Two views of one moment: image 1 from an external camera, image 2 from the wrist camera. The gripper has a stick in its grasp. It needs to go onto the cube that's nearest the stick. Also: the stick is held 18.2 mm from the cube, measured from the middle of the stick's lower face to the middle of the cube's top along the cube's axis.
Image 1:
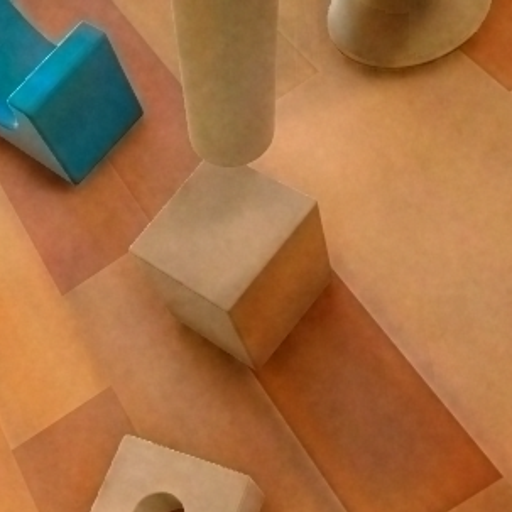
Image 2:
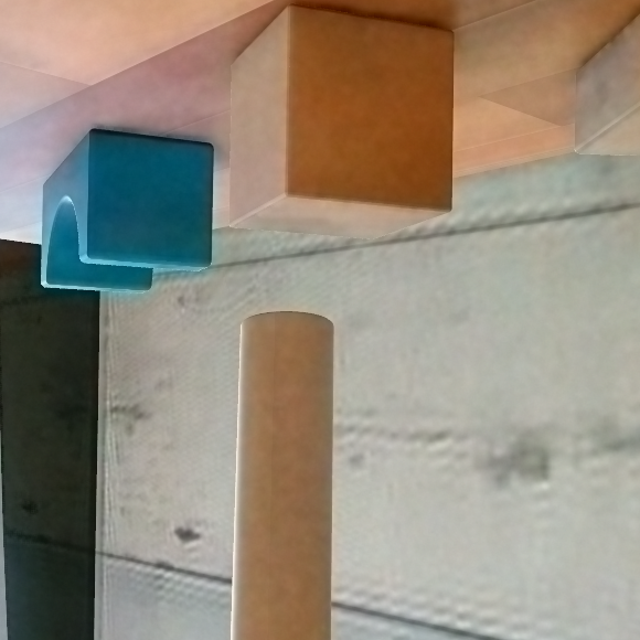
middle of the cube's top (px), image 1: [219, 225]
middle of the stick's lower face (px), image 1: [231, 132]
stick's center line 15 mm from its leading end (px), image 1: [226, 69]
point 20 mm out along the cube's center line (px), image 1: [191, 159]
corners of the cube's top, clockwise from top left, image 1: [212, 146], [319, 199], [227, 312], [125, 249]
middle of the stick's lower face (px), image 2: [287, 323]
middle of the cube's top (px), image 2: [335, 220]
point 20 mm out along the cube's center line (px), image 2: [333, 337]
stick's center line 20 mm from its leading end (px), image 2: [286, 443]
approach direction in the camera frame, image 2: [0.02, -1.00, 0.02]
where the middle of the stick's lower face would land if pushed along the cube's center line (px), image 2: [288, 214]
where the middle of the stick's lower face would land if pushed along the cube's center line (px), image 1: [252, 194]

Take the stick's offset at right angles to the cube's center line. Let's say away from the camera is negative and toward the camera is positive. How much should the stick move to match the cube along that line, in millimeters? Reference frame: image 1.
+4 mm

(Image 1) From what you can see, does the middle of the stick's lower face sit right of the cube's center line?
yes

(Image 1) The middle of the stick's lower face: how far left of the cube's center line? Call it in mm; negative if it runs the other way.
-8

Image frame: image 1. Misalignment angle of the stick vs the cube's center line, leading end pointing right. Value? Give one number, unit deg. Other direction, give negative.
-9

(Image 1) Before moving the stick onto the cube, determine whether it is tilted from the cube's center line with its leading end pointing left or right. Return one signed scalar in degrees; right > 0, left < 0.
-9

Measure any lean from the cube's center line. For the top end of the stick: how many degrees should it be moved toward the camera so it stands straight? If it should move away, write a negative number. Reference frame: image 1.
-7°

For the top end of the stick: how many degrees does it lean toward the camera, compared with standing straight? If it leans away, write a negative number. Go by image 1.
+7°

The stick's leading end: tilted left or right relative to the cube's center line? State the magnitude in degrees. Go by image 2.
1° left
